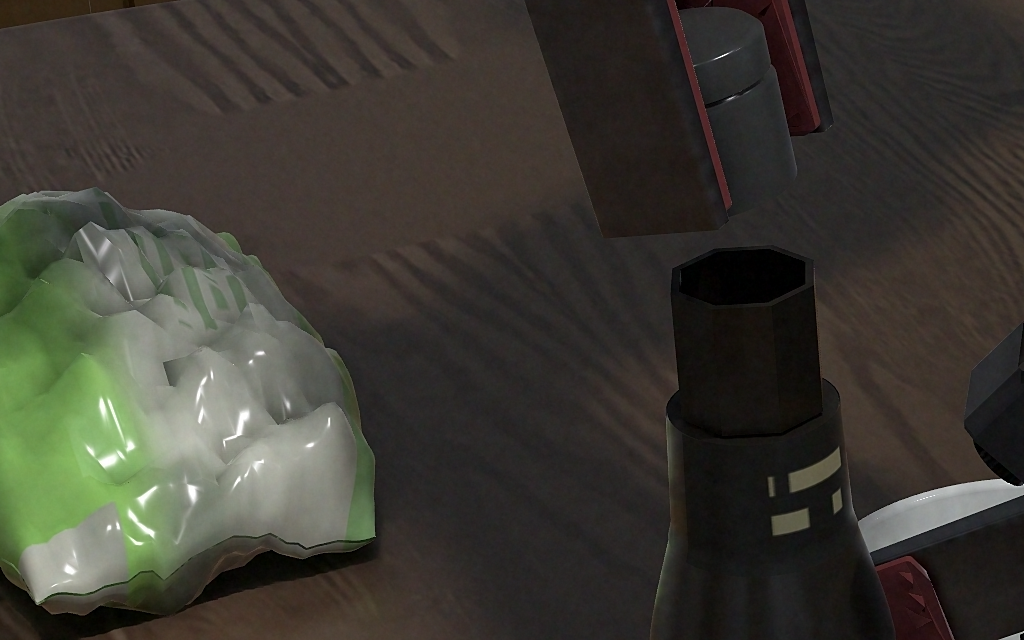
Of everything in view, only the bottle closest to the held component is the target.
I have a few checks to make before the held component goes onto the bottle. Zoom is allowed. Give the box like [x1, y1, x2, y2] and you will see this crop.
[500, 0, 890, 390]
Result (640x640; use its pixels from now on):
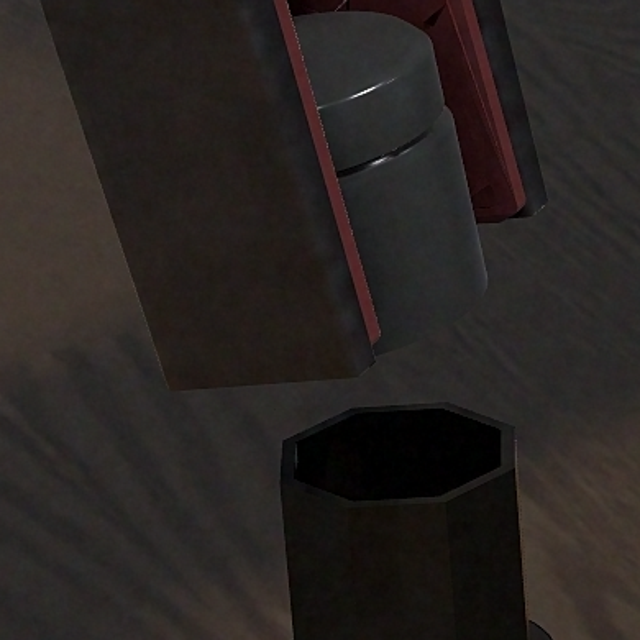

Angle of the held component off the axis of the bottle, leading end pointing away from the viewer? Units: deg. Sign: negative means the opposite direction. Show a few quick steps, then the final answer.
Leading end at x=336, y=310
10 mm back along its center line: x=315, y=218
If it were straight, that would be at x=328, y=219
The difference has a component of 2.3 px away from the viewer
At about 3.89 px/mm, that's 2.3 / 3.89 = 0.6 mm
Its rear end leans asin(0.6 / 10) = 3° that way, so its leading end points toward the viewer
Answer: -3

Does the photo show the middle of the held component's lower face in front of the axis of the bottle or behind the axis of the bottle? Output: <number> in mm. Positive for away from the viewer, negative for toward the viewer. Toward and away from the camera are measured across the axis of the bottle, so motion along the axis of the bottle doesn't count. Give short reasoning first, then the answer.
Leading end at x=336, y=310, bottle at x=397, y=453
Gap along the axis ≈ 18.2 mm
Pushed straight on, it lands at x=350, y=472
Its miss has a component of 14.7 px toward the viewer
Scale that way ≈ 4.14 px/mm
Offset = 14.7 / 4.14 = 3.6 mm
Answer: -3.6

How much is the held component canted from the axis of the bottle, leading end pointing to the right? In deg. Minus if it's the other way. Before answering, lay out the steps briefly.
Leading end at x=336, y=310
10 mm back along its center line: x=315, y=218
If it were straight, that would be at x=328, y=219
The difference has a component of 12.5 px to the left
At about 9.97 px/mm, that's 12.5 / 9.97 = 1.3 mm
Its rear end leans asin(1.3 / 10) = 7° that way, so its leading end points to the right
Answer: +7

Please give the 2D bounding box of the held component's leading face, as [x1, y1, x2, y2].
[185, 249, 487, 373]

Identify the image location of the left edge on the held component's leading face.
x=185, y=341

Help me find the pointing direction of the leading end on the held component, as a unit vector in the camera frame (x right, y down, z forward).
[0.22, 0.90, 0.36]

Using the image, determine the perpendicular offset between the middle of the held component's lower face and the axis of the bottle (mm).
6.1
